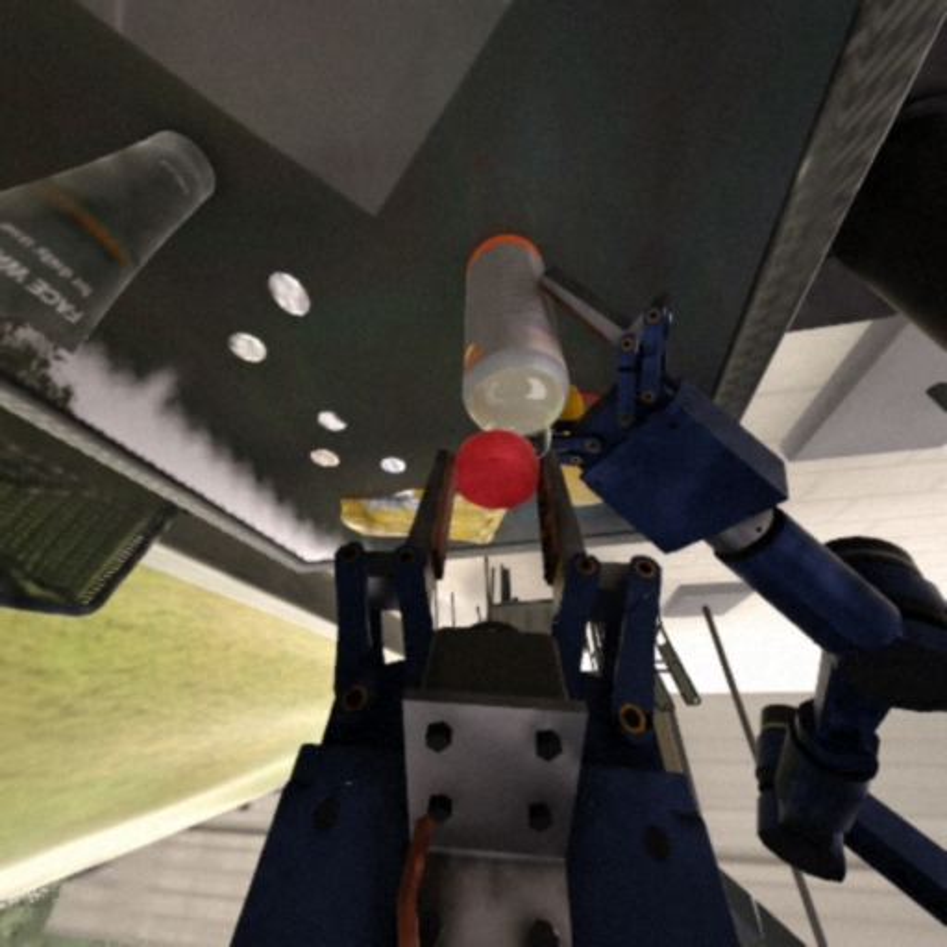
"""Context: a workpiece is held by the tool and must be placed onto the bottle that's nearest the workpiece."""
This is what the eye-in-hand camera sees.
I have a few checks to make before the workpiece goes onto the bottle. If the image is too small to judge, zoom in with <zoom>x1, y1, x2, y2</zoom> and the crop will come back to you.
<zoom>400, 340, 590, 530</zoom>
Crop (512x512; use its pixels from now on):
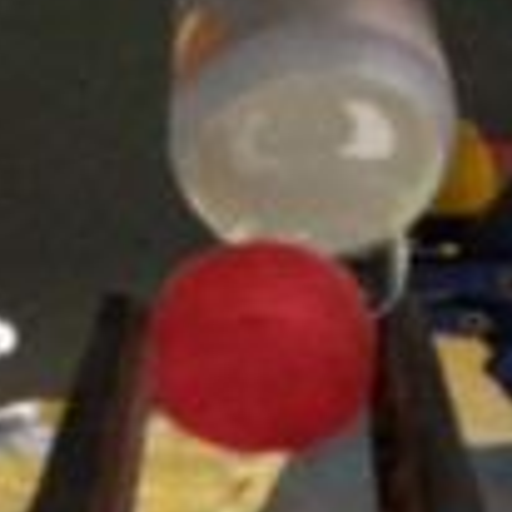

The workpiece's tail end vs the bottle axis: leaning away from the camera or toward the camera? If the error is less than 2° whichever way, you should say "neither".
Toward

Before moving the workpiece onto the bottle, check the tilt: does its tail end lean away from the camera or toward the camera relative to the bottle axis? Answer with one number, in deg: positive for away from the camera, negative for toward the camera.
-8

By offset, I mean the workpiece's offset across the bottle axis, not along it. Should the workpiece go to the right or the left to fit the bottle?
It should go to the right.

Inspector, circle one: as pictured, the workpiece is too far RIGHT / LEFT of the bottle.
Left

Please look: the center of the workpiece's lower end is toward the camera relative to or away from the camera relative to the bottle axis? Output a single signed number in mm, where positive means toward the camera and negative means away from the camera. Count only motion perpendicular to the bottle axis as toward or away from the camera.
4.9

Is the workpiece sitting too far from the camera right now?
No
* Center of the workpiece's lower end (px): x=261, y=315
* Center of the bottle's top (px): x=324, y=284
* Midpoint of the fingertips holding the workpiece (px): x=260, y=349
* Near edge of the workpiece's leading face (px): x=254, y=235
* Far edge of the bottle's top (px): x=325, y=331
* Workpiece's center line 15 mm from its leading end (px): x=259, y=378
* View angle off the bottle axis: 51°
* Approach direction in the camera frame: [0.00, -0.82, 0.58]
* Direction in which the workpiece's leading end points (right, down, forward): [0.06, -0.73, 0.68]
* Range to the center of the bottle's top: 18.8 cm
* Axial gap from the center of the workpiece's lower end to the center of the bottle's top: 10.2 mm
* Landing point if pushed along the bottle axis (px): x=259, y=271
